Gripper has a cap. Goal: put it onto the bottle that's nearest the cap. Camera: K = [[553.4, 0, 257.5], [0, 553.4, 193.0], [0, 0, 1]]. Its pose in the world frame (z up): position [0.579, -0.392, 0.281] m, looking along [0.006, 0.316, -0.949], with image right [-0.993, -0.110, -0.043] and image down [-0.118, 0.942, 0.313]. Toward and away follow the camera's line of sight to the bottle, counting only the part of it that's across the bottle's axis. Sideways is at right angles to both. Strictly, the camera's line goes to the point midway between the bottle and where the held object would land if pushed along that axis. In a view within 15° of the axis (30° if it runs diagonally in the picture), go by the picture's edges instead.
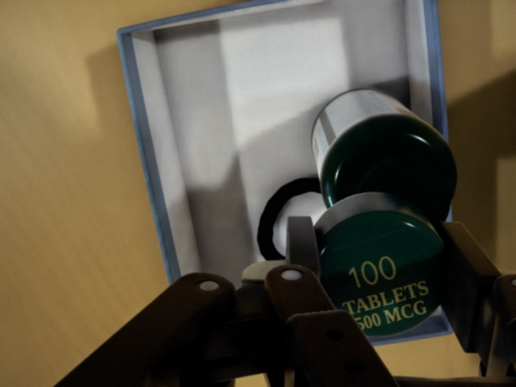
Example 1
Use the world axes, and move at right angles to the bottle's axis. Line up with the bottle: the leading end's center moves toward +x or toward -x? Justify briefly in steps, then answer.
Move to the right ≈ 15.4 mm, along [-0.83, -0.56, 0.00]
Move further from the camera ≈ -2.8 mm, along [-0.56, 0.83, 0.00]
x: 15.4 × -0.83 + -2.8 × -0.56 = -11.2 mm
Final answer: -x
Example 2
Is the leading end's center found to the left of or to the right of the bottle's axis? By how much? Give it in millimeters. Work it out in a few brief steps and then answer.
Leading end at (370, 251), bottle at (402, 205)
Gap along the axis ≈ 16.4 mm
Pushed straight on, it lands at (363, 231)
Its miss has a component of 47.1 px to the left
Scale that way ≈ 3.05 px/mm
Offset = 47.1 / 3.05 = 15.4 mm
Final answer: 15.4 mm left
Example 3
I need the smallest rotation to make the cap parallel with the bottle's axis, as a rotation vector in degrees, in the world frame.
[2, 0, 0]
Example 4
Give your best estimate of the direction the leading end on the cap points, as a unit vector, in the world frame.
[-0.01, -0.03, -1.00]
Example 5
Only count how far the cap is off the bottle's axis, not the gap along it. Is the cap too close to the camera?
No.
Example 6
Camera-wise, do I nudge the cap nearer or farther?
nearer
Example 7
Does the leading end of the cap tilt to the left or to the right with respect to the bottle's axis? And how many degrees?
1° right
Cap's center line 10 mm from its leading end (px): (375, 266)
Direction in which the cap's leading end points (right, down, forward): [0.05, -0.34, 0.94]
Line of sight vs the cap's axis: 27°
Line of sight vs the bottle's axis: 23°
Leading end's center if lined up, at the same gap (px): (413, 223)
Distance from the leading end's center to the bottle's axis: 15.7 mm
